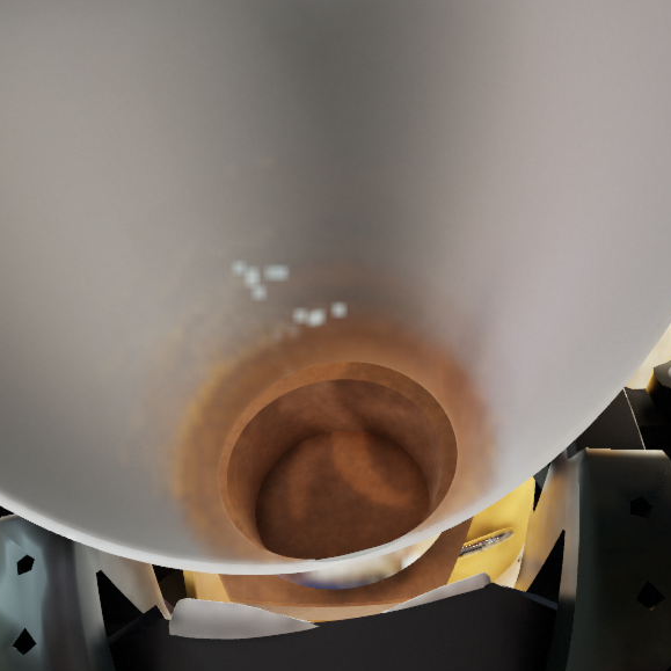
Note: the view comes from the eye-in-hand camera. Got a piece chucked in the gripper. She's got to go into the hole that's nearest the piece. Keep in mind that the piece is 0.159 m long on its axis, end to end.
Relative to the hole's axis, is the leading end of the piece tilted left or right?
right
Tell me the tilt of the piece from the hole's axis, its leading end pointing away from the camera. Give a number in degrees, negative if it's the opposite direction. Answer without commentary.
8.8
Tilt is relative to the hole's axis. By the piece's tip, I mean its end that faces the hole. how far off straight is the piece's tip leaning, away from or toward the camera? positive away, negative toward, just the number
+8.8°
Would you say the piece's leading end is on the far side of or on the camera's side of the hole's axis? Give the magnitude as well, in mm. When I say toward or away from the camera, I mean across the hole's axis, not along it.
camera's side, 11.0 mm
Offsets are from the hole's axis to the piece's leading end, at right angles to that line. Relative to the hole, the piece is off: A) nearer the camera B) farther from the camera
A
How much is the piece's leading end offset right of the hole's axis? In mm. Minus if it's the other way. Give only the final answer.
1.2
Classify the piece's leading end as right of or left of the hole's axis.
right
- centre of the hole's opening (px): (332, 458)
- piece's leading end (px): (337, 462)
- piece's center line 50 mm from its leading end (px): (310, 364)
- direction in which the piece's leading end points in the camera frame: [0.15, 0.72, 0.67]
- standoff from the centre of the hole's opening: 15.6 mm
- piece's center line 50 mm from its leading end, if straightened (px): (313, 335)
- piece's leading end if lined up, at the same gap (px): (327, 434)
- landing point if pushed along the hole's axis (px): (341, 484)
